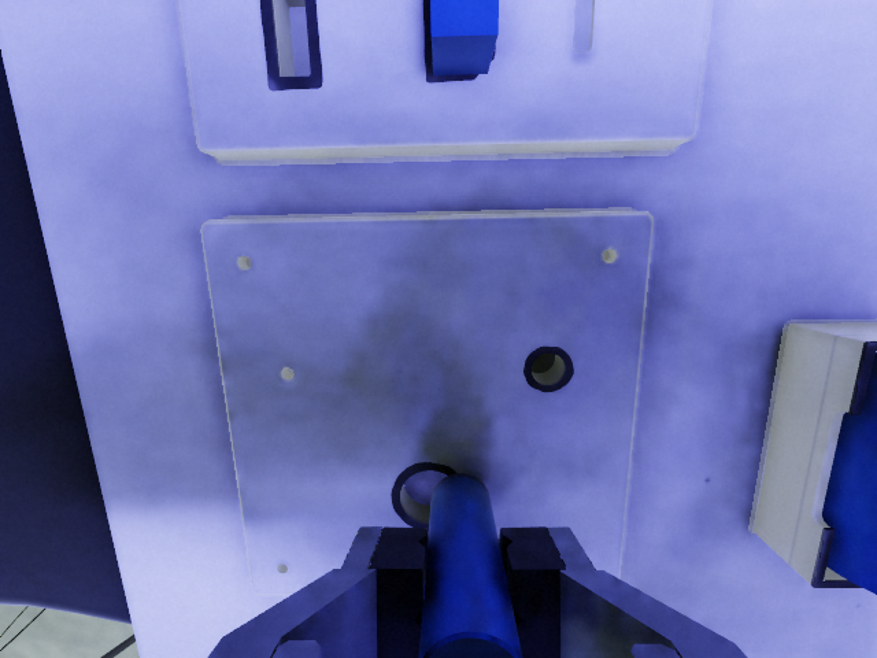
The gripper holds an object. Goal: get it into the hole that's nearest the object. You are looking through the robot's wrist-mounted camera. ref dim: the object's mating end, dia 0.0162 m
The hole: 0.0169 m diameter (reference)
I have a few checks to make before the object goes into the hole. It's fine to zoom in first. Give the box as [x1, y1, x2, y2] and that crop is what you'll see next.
[300, 308, 650, 658]
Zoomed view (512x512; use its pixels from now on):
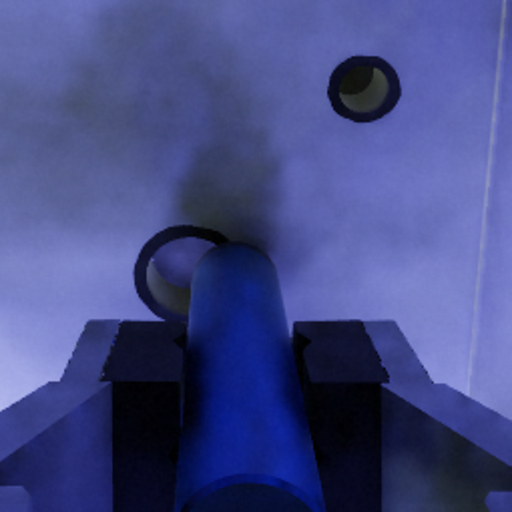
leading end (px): (235, 281)
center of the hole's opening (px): (190, 277)
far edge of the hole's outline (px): (190, 316)
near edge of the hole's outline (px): (190, 237)
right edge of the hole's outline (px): (235, 277)
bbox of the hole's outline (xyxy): [146, 237, 234, 315]
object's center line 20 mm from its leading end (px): (238, 352)
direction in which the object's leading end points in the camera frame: [0.03, -0.10, 0.99]
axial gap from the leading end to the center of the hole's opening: 2.8 mm
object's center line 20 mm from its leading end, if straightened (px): (240, 365)
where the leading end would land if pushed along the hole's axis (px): (234, 272)
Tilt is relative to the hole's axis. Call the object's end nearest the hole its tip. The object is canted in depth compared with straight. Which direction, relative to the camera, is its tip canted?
Away from the camera
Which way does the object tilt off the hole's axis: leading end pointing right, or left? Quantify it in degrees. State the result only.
1° right
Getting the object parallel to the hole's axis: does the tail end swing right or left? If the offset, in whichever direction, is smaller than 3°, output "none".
none
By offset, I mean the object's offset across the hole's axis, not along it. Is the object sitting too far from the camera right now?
No
